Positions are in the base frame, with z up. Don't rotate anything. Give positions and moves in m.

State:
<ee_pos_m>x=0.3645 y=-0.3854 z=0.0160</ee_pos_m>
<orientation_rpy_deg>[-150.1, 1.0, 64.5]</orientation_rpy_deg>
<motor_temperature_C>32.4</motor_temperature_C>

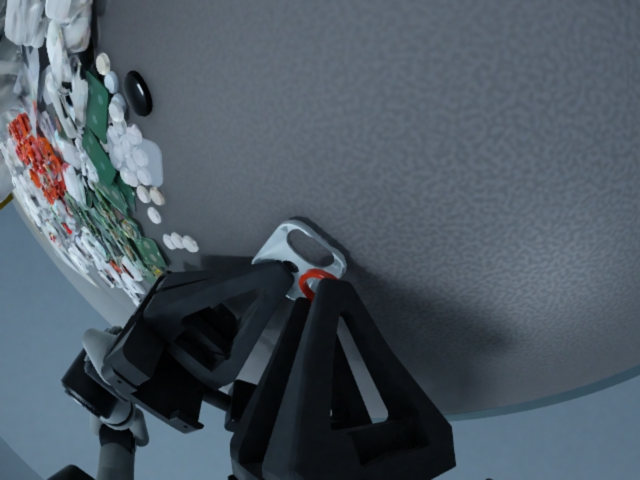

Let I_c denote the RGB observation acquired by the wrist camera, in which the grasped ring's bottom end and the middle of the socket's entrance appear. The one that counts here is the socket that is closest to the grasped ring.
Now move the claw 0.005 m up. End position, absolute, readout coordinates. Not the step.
x=0.3645 y=-0.3854 z=0.0210
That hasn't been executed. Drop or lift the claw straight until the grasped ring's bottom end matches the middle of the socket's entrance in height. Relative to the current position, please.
x=0.0000 y=0.0000 z=-0.0061
